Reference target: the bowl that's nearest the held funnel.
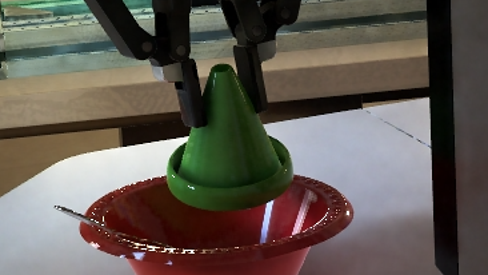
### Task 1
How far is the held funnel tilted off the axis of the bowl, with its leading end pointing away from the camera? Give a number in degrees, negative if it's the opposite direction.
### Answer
13

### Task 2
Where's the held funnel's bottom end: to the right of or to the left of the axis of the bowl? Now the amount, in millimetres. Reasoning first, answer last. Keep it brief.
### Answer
Leading end at [230, 179], bowl at [215, 208]
Gap along the axis ≈ 12.0 mm
Pushed straight in, it lands at [231, 199]
Its miss has a component of 16.7 px to the right
Scale that way ≈ 1.81 px/mm
Offset = 16.7 / 1.81 = 9.2 mm
Final answer: right, 9.2 mm

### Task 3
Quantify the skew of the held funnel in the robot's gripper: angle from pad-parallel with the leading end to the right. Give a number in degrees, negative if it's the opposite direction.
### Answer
0

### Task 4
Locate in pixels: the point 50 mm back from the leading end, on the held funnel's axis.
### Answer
[225, 100]

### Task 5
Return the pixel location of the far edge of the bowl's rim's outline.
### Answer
[213, 171]

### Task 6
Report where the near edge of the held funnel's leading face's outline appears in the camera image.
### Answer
[232, 212]

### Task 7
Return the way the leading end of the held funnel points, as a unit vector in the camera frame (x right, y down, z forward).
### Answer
[0.07, 0.88, 0.48]

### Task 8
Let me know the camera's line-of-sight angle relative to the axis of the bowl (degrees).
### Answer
71°
